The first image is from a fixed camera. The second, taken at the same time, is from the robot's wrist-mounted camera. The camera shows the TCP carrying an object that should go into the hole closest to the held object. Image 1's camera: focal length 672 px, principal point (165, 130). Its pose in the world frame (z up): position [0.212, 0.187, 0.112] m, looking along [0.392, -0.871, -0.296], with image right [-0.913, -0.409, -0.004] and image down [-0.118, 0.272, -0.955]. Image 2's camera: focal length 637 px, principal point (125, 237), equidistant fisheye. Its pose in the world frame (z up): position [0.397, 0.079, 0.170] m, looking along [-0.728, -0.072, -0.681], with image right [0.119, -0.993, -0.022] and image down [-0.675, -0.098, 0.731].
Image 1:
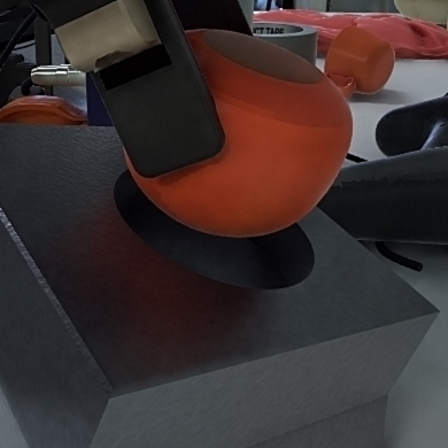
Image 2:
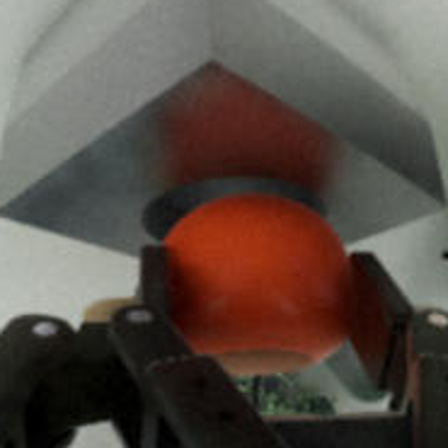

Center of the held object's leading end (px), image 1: (203, 203)
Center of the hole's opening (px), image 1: (215, 218)
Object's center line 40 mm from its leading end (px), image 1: (254, 68)
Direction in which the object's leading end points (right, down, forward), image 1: [-0.30, 0.87, 0.39]
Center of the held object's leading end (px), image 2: (249, 216)
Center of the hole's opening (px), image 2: (234, 220)
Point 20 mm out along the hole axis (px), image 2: (237, 284)
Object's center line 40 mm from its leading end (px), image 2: (254, 349)
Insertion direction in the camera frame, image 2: [0.02, -0.92, 0.39]
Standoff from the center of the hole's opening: 0.7 mm
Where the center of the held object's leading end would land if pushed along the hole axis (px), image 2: (249, 214)
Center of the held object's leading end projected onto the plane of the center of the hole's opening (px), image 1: (202, 205)
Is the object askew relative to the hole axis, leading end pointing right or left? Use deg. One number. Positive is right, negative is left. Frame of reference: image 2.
1
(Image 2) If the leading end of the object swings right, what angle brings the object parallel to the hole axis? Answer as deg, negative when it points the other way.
-1
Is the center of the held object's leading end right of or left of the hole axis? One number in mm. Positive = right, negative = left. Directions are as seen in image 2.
4.6
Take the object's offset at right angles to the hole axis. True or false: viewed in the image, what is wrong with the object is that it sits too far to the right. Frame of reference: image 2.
True
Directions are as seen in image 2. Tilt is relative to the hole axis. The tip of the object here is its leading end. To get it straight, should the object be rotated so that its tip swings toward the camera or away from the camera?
Toward the camera
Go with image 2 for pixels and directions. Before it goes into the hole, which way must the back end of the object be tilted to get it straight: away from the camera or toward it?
The back end must be tilted 2° away from the camera.
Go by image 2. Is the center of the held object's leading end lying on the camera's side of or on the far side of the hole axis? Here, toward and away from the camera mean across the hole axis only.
Camera's side
